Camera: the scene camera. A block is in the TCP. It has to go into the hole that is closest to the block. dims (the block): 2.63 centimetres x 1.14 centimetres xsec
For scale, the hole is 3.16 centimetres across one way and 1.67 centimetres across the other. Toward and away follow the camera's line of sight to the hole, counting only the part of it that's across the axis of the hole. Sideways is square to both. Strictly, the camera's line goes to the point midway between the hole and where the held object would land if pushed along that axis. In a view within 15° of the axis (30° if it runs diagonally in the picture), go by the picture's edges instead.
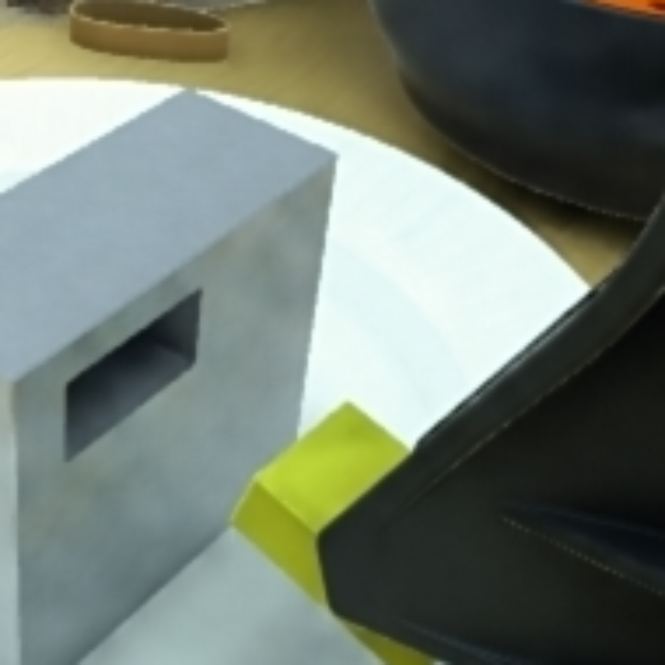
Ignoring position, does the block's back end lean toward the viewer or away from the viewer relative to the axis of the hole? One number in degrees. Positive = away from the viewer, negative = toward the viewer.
+11
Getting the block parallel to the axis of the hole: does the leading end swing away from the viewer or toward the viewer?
Away
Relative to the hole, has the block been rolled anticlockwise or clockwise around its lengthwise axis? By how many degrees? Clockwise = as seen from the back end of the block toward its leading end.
7° clockwise
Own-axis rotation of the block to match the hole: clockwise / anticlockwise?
Anticlockwise
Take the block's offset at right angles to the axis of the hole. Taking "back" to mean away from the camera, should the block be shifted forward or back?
forward
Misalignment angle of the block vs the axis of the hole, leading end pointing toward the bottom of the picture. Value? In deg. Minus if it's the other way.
-9
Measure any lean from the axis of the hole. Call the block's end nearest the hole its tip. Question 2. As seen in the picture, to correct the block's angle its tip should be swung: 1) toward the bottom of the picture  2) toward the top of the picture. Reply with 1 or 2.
1
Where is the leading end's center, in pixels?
[288, 457]
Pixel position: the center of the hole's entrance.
[134, 373]
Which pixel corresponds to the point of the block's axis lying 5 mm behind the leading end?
[315, 480]
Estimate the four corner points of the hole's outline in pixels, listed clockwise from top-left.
[65, 383], [202, 285], [195, 364], [64, 465]
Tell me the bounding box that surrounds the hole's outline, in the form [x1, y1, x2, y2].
[64, 285, 202, 465]
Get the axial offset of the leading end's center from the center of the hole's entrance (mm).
23.6
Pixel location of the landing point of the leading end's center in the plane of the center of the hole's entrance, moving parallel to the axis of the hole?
[166, 379]
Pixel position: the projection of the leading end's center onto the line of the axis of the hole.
[260, 454]
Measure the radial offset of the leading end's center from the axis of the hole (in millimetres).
10.5
